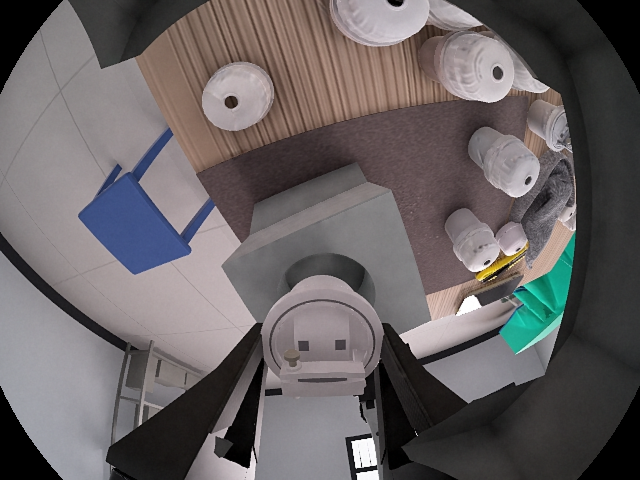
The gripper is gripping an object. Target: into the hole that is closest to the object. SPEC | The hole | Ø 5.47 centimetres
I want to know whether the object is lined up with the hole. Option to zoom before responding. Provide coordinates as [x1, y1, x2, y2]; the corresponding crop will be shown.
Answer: [190, 240, 420, 470]
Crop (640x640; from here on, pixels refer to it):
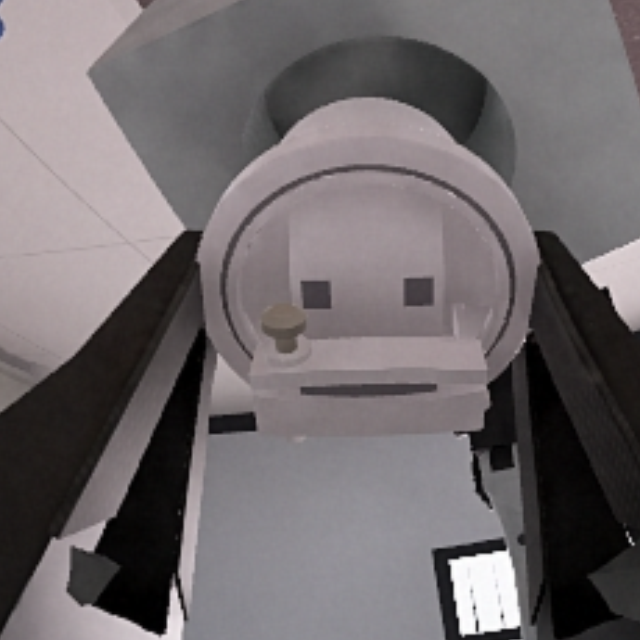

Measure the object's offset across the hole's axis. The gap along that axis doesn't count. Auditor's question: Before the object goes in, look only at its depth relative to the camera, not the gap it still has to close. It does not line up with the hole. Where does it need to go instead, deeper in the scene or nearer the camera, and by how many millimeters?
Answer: Nearer the camera, 3.2 mm

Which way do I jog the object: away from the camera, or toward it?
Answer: toward

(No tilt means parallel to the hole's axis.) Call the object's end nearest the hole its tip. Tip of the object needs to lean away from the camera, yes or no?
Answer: No

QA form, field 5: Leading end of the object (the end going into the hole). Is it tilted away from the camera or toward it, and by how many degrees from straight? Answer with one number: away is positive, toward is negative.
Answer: 10°

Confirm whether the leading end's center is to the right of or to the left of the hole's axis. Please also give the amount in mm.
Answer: Left, 2.4 mm

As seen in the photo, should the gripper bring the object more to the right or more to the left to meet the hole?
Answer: It should bring it more to the right.

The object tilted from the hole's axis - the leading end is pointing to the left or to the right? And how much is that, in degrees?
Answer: 0°

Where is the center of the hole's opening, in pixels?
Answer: [379, 166]

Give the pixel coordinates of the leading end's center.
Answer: [367, 194]

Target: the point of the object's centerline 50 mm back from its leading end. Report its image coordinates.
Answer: [368, 348]

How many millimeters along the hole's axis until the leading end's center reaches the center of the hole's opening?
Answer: 4.9 mm

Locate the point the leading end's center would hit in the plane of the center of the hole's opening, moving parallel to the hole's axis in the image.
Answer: [367, 180]

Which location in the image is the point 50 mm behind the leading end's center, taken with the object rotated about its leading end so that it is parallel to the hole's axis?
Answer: [371, 394]
